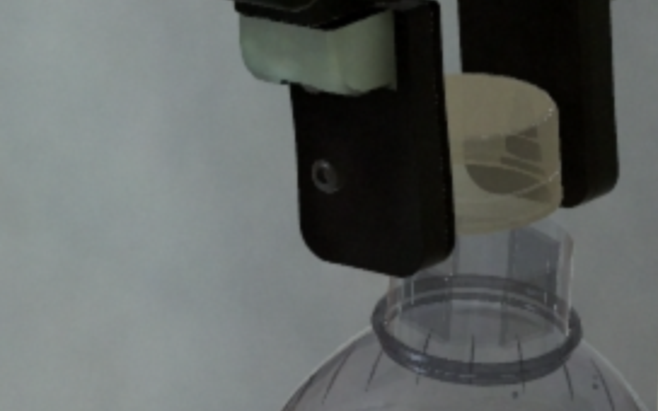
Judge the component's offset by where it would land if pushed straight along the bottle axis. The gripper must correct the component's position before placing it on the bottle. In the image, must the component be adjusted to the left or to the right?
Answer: To the right
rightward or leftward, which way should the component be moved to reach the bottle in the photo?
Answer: rightward
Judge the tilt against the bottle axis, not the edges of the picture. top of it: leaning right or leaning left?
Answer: left
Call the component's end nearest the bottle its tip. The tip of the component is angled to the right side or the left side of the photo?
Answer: It is angled to the right side.
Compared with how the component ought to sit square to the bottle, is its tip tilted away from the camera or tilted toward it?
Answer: Toward it
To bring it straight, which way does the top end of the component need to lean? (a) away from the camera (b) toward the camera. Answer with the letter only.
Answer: b
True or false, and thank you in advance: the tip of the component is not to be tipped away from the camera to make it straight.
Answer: False
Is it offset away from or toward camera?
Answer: Away
